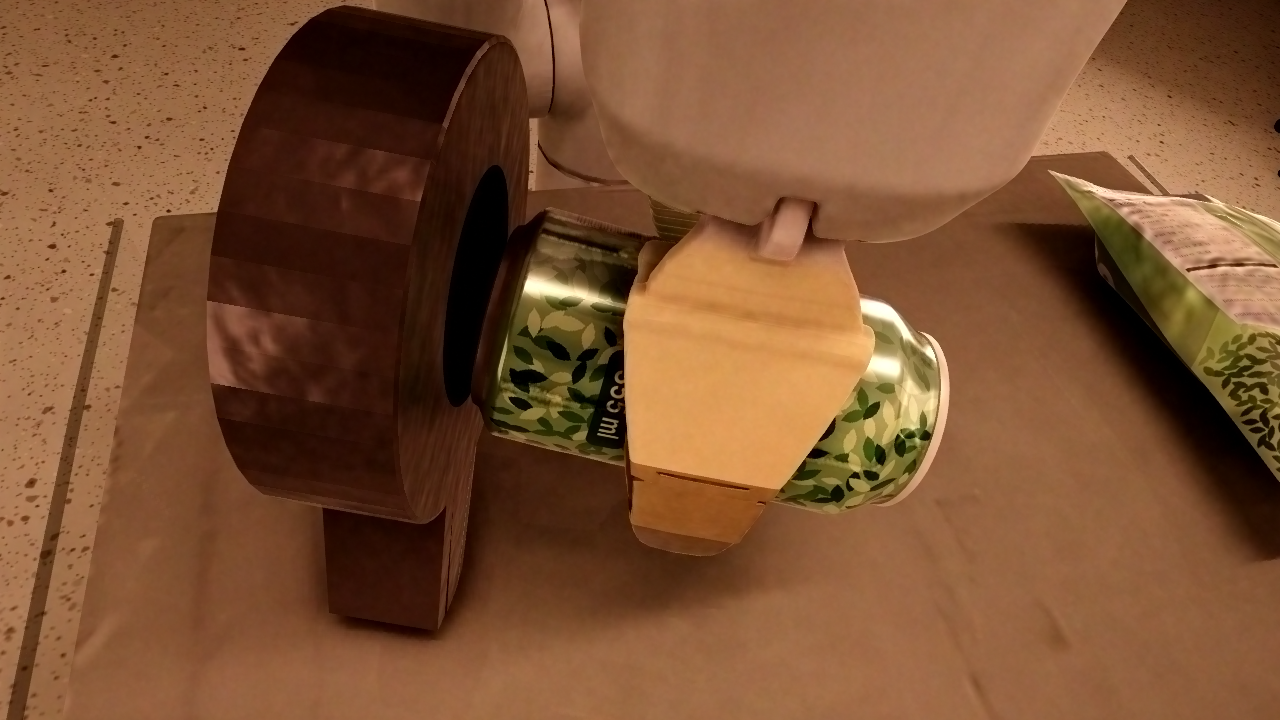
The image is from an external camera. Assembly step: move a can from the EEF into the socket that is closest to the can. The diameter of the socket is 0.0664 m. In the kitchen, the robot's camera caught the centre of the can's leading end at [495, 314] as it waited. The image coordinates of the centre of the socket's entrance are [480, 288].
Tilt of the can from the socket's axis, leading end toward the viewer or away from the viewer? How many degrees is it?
Toward, 4°
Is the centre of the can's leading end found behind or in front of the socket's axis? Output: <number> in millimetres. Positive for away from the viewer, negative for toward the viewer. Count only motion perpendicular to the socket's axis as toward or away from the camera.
2
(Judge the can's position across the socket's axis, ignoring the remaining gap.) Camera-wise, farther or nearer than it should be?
Farther
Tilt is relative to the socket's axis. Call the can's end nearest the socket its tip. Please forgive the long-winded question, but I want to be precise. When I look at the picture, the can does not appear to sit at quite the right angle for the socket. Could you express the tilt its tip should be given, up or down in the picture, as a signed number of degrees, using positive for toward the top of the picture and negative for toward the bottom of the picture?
-4°
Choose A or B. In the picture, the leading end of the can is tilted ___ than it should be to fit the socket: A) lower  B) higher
B
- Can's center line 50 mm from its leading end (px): [666, 358]
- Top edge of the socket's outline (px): [501, 168]
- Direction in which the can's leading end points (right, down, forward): [-0.96, -0.25, -0.11]
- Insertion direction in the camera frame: [-0.98, -0.18, -0.04]
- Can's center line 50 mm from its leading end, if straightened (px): [670, 346]
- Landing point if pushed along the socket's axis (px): [477, 311]
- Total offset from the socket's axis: 7 mm
